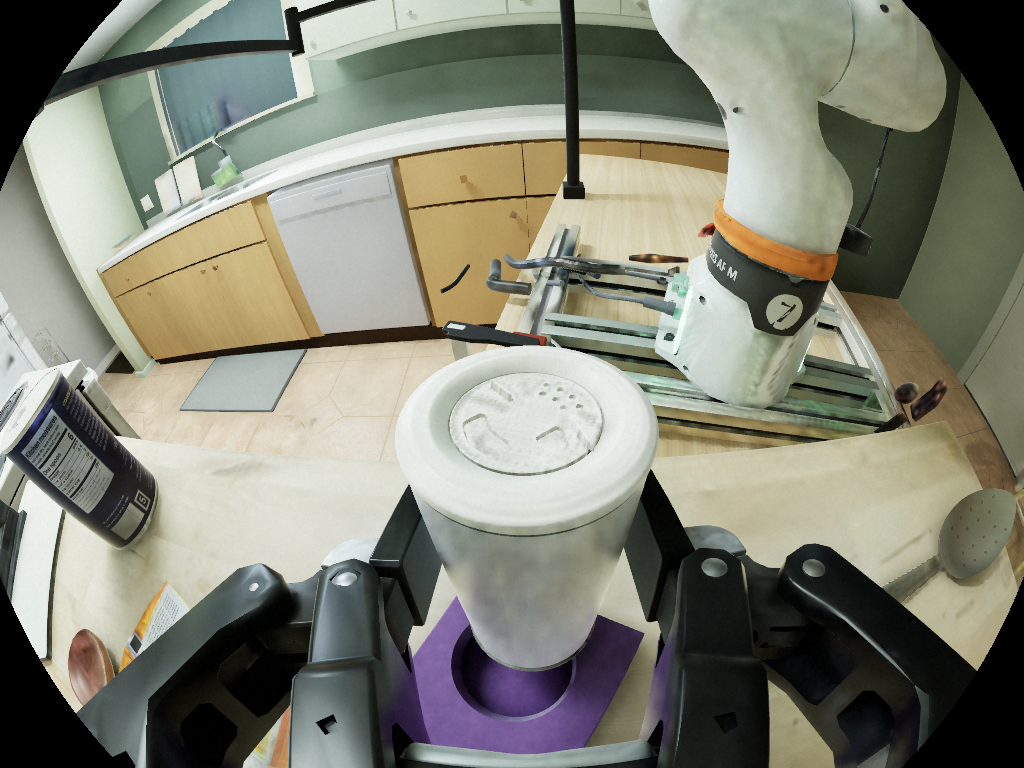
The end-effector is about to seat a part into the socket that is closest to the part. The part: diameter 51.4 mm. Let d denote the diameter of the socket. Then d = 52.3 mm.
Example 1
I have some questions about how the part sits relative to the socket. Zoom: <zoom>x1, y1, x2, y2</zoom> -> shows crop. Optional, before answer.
<zoom>240, 270, 700, 730</zoom>
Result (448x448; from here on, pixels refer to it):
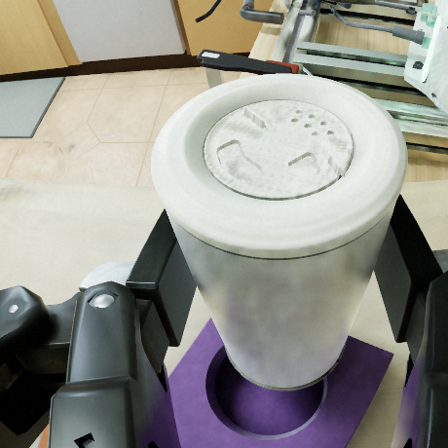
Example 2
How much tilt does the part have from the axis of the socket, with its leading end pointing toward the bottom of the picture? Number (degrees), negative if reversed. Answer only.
10
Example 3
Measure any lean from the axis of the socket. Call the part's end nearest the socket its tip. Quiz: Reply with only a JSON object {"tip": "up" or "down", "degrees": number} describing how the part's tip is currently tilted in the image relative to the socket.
{"tip": "down", "degrees": 10}
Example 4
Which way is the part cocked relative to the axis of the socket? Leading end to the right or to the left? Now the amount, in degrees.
1° left
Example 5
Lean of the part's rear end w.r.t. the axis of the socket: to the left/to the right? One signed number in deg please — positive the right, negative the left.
1
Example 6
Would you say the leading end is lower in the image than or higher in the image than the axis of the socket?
higher
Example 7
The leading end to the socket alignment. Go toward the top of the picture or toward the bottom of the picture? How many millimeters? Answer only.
22 mm down
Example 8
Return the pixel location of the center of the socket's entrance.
(265,384)
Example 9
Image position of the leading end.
(285,334)
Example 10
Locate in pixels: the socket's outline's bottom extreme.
(265,440)
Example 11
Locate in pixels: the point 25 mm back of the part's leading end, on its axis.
(284,312)
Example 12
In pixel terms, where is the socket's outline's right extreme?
(327,381)
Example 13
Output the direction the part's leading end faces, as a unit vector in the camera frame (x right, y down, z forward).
[0.05, 0.81, 0.58]
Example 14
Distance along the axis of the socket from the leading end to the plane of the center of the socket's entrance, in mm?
Can't tell exactly when looking along the axis: roughly 0 to 14 mm. A side view would settle it.
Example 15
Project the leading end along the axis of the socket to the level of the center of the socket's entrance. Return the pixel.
(285,337)
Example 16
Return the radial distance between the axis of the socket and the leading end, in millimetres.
23
